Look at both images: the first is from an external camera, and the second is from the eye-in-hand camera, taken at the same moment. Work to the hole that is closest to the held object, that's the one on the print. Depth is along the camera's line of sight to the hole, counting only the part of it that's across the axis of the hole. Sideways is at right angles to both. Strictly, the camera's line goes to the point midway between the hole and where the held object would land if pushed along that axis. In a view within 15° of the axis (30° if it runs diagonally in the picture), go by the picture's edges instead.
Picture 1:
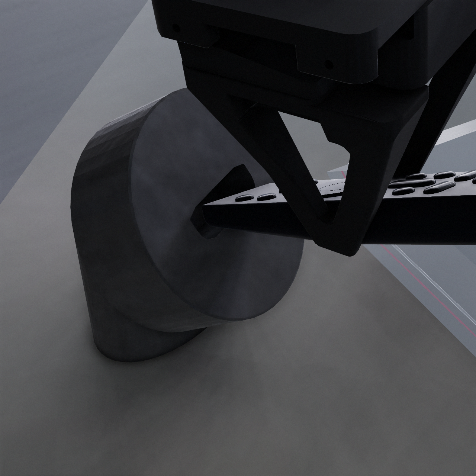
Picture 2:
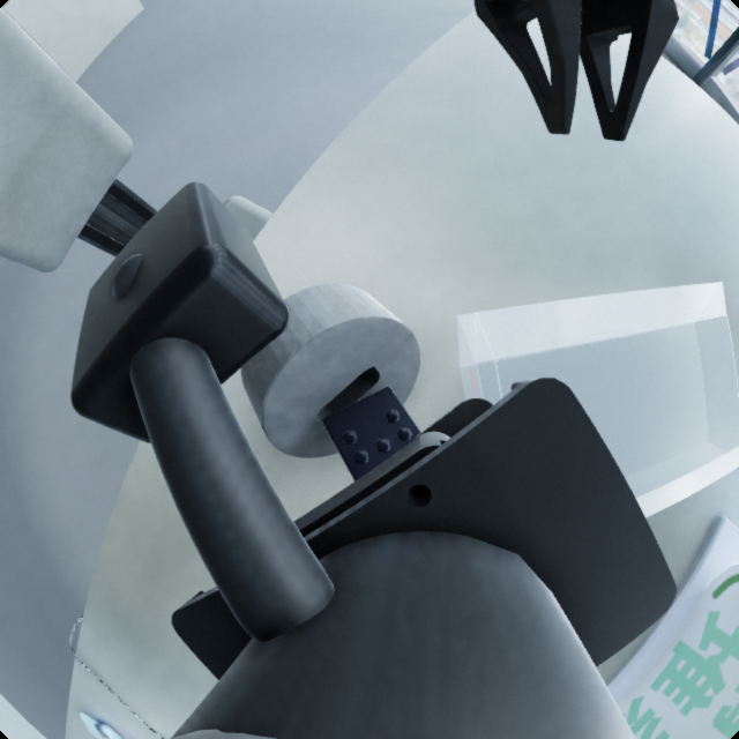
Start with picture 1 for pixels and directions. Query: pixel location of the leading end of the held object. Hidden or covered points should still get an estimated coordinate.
(238, 205)
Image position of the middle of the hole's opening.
(224, 201)
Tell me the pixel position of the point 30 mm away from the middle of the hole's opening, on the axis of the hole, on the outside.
(281, 183)
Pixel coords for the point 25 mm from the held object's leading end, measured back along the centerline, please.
(286, 204)
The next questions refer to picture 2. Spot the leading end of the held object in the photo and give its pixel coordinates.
(356, 405)
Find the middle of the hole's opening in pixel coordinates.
(348, 396)
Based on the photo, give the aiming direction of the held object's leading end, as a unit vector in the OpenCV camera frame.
[-0.48, -0.73, 0.49]
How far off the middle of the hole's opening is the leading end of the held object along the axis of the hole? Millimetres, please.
4.9 mm
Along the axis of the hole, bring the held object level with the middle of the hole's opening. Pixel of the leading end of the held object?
(351, 399)
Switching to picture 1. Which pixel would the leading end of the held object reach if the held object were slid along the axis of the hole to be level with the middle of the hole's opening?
(229, 208)
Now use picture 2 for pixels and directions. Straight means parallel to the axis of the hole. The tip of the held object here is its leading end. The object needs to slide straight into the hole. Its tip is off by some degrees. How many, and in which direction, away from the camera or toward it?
10 degrees, toward the camera.
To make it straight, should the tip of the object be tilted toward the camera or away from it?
The tip should be tilted 10° away from the camera.
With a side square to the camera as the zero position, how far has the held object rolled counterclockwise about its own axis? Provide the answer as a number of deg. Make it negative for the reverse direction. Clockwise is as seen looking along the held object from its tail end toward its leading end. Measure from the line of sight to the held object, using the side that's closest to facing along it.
-11
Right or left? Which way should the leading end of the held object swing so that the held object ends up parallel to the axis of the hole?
left
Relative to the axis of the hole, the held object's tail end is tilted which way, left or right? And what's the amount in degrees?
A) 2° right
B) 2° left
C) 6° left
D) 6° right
C
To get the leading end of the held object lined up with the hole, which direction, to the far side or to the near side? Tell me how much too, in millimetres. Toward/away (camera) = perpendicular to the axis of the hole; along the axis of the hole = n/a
near side, 3.1 mm
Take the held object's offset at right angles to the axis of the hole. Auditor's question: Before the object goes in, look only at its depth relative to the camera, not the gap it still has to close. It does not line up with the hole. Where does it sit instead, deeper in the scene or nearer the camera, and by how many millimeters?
Deeper in the scene, 3.1 mm
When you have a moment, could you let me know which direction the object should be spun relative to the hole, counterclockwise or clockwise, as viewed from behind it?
Counterclockwise
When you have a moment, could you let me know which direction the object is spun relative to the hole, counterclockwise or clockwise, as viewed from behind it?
Clockwise
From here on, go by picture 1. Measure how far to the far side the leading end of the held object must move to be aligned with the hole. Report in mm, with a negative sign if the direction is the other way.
-1.2
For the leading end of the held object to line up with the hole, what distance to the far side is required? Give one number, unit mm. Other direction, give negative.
-1.2
